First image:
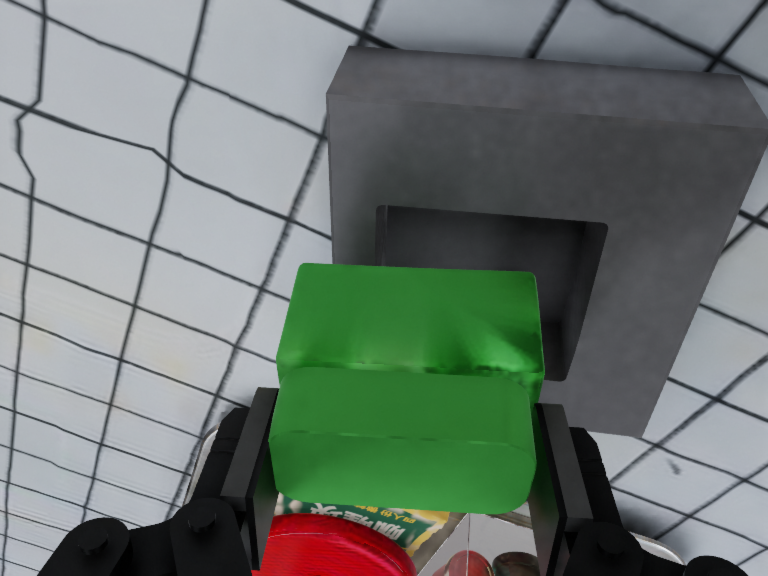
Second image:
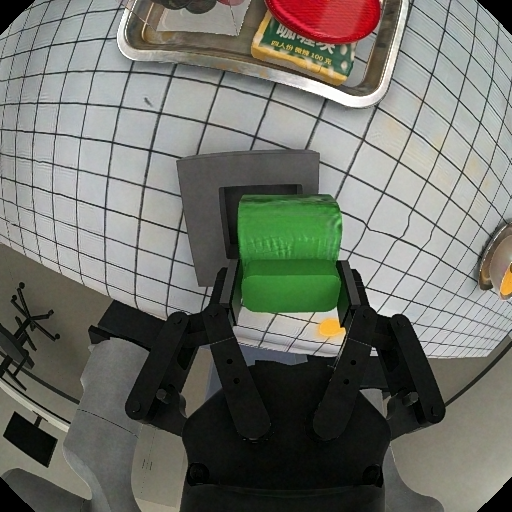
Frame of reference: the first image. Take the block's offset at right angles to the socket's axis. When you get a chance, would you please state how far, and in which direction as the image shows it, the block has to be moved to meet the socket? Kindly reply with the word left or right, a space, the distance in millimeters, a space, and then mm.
right 18.8 mm
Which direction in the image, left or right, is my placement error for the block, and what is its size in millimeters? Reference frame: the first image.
Left, 18.8 mm
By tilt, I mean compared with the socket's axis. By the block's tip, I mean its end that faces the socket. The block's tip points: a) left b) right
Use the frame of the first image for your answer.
a
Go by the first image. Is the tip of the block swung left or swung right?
It's swung left.
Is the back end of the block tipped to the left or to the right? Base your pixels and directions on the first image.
right
